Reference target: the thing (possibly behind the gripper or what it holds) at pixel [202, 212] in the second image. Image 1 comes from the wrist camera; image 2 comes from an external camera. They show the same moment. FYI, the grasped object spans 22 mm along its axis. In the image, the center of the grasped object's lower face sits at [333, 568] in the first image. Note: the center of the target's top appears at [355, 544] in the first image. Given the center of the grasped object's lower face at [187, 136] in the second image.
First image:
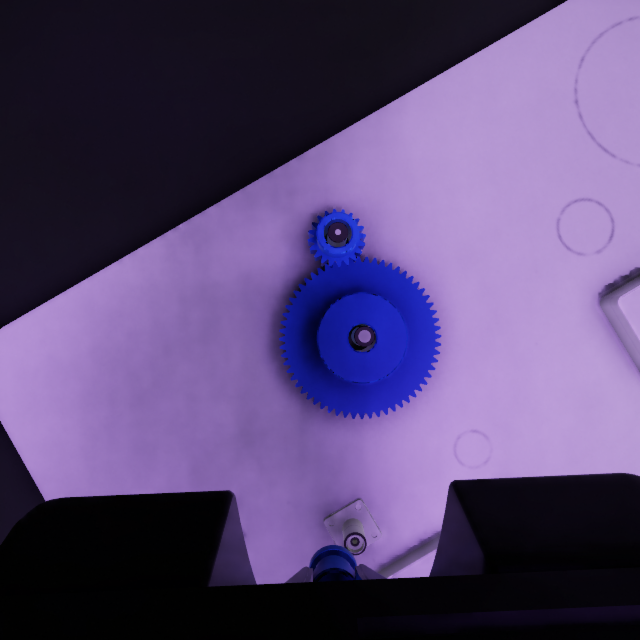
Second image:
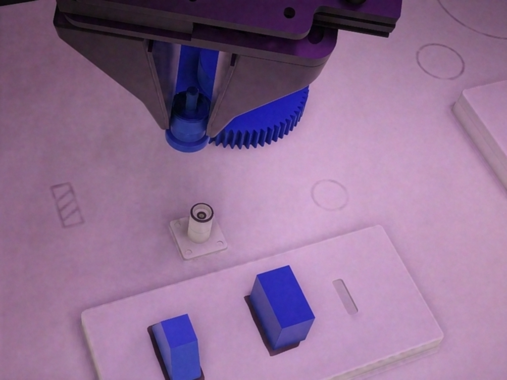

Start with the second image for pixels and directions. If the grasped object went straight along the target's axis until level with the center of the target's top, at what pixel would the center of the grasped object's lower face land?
[180, 194]
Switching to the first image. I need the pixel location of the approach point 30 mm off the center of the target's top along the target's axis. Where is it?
[361, 583]
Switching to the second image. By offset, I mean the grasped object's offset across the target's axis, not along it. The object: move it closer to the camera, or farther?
Closer
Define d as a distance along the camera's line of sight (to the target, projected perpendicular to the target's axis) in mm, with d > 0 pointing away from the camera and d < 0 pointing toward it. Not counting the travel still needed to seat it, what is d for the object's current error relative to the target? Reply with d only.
6.6
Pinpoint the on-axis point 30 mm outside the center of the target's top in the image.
[210, 161]
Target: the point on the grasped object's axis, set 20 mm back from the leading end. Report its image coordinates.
[192, 95]
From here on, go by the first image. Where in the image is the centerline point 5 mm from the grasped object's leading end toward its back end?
[333, 576]
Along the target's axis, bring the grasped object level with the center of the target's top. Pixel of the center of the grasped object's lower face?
[330, 527]
